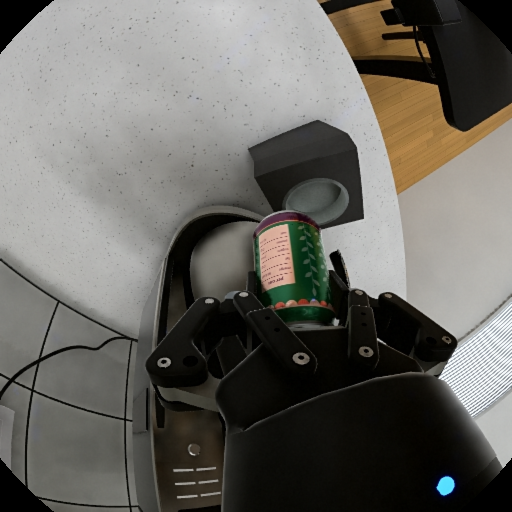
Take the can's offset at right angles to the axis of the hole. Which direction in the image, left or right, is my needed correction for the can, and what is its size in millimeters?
Right, 32.0 mm

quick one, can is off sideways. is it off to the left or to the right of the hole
to the left

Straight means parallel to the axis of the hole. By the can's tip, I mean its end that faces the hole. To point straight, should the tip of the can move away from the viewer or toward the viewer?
toward

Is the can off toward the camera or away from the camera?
toward the camera

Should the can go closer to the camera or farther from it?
Farther

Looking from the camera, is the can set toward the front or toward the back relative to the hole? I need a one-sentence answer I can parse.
It is set toward the front.
